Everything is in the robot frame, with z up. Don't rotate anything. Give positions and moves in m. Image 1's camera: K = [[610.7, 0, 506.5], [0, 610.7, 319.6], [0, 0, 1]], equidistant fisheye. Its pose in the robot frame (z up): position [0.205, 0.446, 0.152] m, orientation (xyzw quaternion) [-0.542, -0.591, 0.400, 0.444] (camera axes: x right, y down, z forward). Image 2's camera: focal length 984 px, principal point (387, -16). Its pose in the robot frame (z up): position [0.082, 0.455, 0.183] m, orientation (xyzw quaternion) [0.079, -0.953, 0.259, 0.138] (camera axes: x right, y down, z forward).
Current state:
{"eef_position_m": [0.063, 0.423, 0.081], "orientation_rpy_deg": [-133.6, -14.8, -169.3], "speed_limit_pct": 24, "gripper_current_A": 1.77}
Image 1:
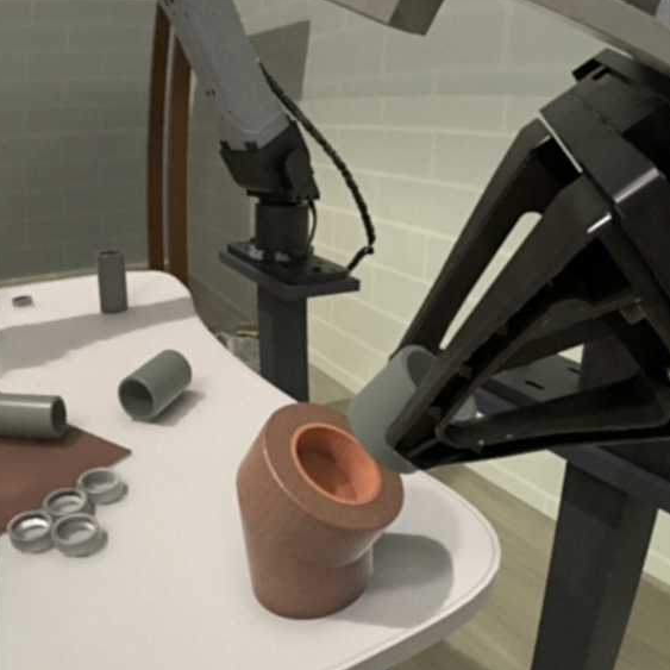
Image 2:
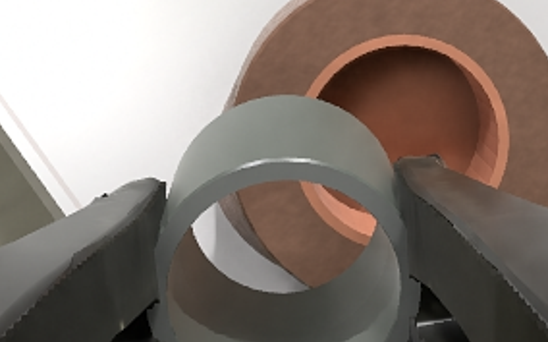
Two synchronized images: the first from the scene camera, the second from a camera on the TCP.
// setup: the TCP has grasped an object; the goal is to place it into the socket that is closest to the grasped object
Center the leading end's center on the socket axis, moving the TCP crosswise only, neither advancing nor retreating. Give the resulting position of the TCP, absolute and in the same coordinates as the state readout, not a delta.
[0.045, 0.420, 0.085]
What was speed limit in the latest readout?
24%
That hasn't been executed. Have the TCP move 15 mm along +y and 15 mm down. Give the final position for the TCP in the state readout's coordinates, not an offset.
[0.063, 0.438, 0.066]
